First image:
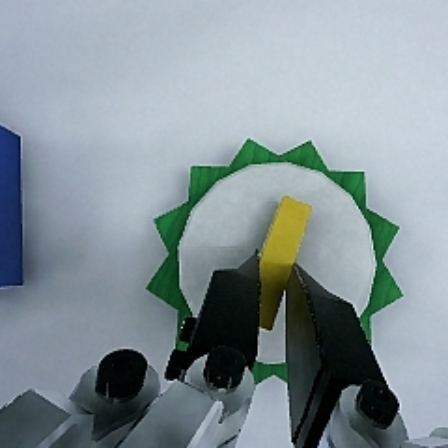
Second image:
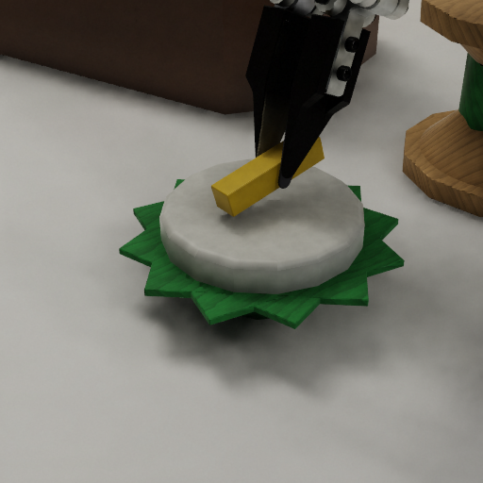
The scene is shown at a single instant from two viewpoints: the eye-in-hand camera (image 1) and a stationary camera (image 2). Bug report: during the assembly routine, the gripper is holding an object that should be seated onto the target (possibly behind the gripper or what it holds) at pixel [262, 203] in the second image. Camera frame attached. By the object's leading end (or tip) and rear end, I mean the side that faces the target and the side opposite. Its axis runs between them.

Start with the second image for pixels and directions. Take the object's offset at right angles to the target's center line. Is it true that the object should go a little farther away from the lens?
No
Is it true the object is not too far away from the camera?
No
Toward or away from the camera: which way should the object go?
Toward the camera
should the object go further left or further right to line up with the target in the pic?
further left
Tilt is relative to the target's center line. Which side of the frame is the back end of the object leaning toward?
Left
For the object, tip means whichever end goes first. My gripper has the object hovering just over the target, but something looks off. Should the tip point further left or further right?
Further left.
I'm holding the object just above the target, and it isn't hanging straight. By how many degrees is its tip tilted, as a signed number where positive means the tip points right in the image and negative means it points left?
13°
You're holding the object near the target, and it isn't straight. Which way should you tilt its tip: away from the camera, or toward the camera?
toward
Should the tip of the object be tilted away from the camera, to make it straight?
No
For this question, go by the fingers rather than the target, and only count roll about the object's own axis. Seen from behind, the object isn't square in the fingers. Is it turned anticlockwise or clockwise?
clockwise
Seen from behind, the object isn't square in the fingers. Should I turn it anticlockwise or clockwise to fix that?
anticlockwise
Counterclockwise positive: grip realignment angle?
+8°
